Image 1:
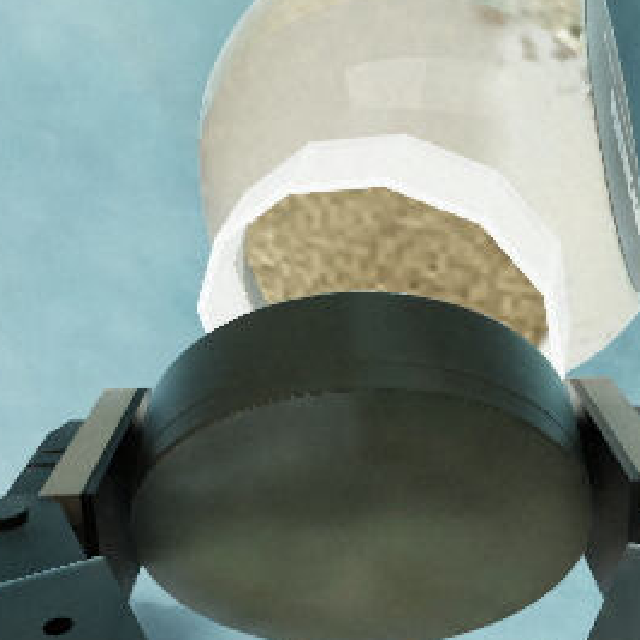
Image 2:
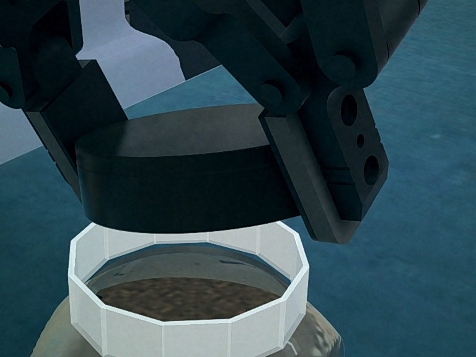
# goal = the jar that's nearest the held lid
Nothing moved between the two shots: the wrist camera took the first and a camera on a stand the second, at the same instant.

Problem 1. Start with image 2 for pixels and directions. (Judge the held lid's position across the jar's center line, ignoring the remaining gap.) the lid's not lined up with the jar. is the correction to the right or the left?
to the left
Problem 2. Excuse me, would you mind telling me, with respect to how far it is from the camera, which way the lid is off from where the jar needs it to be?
Too far from the camera
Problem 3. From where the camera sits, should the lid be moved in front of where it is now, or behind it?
in front
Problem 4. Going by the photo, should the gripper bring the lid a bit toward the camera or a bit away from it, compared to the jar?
A bit toward the camera, 9.1 mm.
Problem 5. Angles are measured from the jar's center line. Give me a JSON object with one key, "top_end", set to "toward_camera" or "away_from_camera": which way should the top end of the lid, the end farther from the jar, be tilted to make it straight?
{"top_end": "toward_camera"}
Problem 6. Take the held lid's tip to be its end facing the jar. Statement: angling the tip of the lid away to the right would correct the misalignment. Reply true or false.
false
